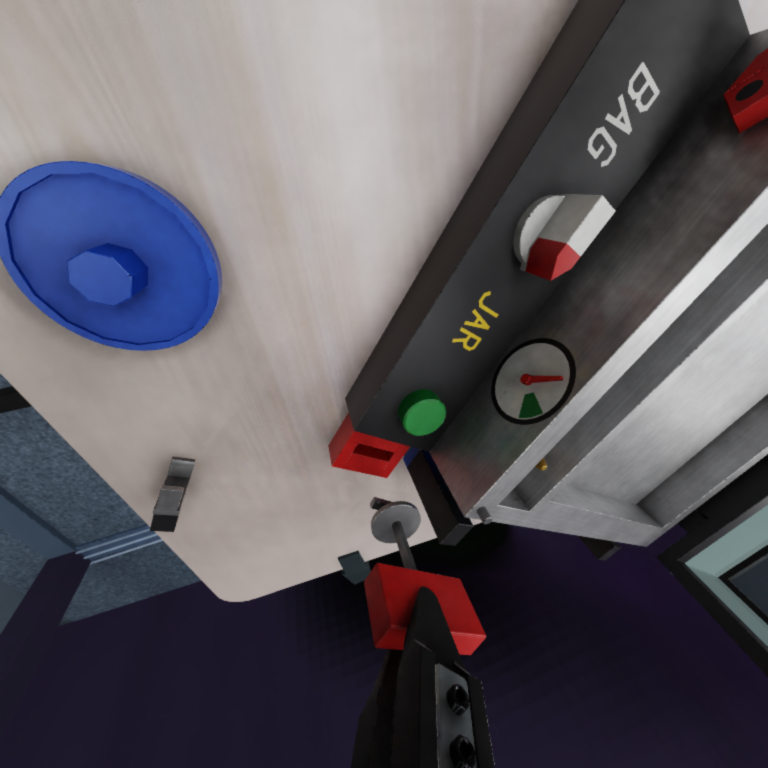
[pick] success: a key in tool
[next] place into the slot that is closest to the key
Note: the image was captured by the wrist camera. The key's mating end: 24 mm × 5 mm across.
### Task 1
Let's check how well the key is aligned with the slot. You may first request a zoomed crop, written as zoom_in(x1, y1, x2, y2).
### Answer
zoom_in(270, 400, 500, 630)
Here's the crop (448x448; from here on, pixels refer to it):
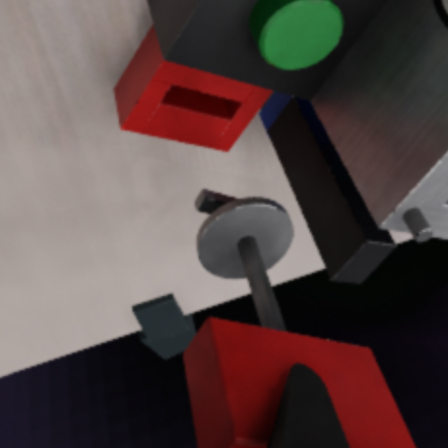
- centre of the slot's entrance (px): x=203, y=103
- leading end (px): x=233, y=201
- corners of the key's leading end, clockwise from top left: x=201, y=185, x=271, y=205, x=263, y=216, x=193, y=197
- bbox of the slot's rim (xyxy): [161, 85, 242, 120]
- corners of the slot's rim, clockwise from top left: x=172, y=85, x=242, y=103, x=231, y=120, x=161, y=103
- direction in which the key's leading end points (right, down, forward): [-0.22, -0.38, 0.90]
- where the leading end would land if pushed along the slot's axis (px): x=205, y=116
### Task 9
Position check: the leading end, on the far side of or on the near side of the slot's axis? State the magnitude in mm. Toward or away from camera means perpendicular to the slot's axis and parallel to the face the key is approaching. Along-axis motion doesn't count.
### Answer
6.1 mm to the far side
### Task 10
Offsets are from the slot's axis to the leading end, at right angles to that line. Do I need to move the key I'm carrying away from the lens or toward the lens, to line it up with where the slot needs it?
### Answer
I need to move it toward the lens.
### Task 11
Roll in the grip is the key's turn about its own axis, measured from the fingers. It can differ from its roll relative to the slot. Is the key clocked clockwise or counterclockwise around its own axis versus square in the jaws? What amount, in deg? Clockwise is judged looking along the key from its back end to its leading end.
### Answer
1° counterclockwise
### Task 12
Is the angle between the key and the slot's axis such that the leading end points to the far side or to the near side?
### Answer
far side
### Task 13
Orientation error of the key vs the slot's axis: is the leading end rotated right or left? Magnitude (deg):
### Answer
0°
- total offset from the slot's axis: 6.1 mm
